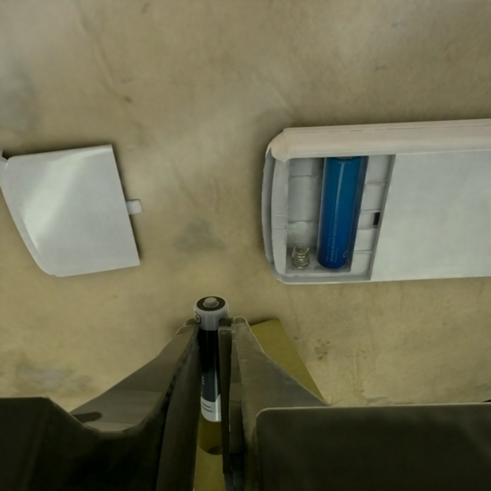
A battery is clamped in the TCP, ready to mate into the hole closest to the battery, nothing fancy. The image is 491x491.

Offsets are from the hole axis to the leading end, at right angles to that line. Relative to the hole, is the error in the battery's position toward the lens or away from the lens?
Away from the lens
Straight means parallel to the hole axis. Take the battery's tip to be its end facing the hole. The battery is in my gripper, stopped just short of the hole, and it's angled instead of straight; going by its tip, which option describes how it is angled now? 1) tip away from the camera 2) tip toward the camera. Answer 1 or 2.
2
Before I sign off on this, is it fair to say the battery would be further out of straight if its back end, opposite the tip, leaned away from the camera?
Yes
